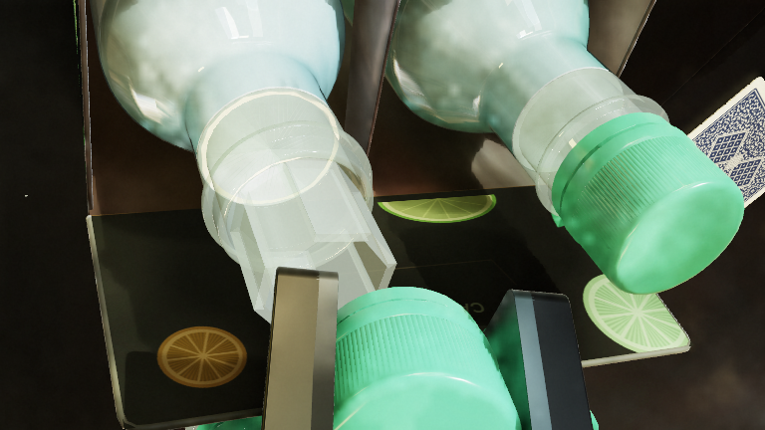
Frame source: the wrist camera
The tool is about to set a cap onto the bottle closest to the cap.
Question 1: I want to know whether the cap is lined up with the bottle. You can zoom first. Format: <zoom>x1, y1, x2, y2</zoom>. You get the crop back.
<zoom>210, 80, 560, 430</zoom>
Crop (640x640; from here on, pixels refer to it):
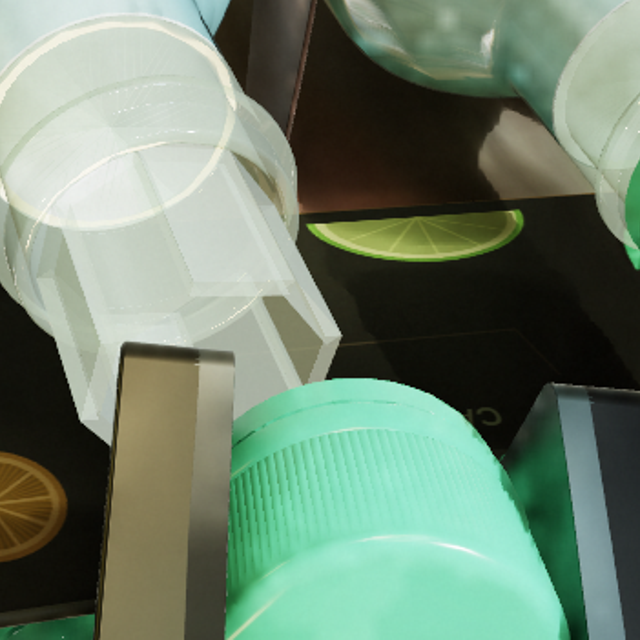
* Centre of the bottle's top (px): (213, 378)
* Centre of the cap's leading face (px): (342, 521)
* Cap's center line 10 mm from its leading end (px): (362, 605)
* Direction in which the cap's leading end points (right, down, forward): [-0.11, -0.39, 0.91]
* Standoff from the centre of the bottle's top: 9.7 mm
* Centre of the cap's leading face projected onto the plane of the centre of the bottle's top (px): (299, 426)
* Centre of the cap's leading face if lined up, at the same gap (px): (253, 476)
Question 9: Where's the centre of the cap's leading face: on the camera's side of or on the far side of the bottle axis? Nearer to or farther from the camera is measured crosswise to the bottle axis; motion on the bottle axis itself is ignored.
Far side
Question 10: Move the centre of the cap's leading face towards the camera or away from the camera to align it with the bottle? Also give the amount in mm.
9.6 mm towards
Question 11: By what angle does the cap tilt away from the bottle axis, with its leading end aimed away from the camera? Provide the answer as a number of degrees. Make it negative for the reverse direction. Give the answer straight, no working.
22
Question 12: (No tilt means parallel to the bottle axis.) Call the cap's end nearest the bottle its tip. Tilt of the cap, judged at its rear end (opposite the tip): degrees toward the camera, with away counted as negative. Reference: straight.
22°
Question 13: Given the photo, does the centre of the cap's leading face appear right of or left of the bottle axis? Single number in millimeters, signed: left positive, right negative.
-4.5
